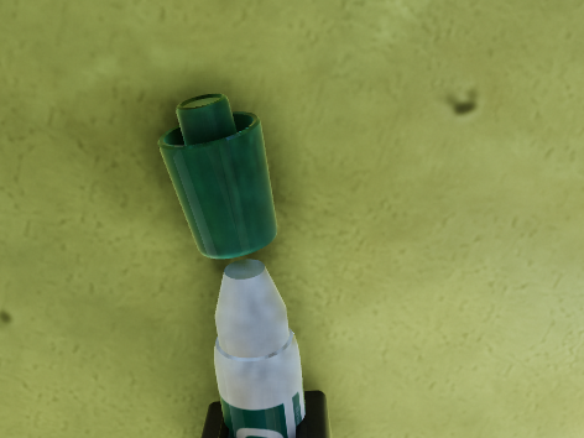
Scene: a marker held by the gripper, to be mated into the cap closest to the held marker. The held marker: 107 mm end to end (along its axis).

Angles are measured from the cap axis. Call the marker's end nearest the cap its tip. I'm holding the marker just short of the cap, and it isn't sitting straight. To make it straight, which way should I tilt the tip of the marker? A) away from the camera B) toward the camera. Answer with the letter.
A
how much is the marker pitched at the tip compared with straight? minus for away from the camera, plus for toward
+4°
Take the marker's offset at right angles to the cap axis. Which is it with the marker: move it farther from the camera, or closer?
Move it farther from the camera, 3.5 mm.
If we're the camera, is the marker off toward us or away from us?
toward us
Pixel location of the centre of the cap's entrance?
(238, 240)
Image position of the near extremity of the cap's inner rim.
(242, 254)
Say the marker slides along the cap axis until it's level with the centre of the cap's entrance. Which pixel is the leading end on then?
(238, 247)
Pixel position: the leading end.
(244, 269)
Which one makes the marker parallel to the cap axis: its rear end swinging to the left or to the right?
right
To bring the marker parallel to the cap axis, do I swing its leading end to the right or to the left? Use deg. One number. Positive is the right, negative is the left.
-6
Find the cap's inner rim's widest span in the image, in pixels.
75 px
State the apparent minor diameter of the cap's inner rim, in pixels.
29 px
